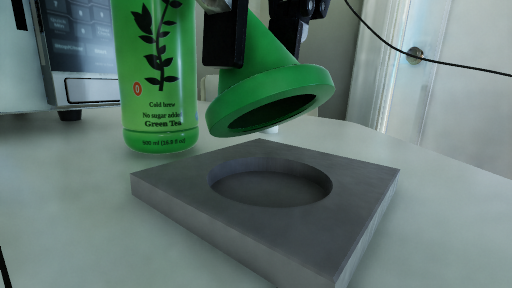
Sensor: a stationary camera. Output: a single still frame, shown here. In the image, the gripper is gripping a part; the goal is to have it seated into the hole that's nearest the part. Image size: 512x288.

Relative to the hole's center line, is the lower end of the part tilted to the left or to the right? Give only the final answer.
right
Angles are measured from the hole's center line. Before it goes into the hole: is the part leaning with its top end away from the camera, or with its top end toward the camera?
away
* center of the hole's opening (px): [269, 176]
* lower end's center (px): [272, 115]
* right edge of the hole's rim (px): [331, 180]
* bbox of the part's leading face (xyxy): [209, 84, 335, 138]
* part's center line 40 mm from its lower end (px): [249, 50]
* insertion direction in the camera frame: [-0.04, 0.96, 0.26]
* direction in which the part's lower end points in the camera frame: [0.31, 0.94, -0.14]
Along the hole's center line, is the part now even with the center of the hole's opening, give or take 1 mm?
no
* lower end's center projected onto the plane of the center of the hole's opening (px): [268, 175]
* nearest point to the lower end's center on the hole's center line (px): [272, 115]
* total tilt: 31 degrees
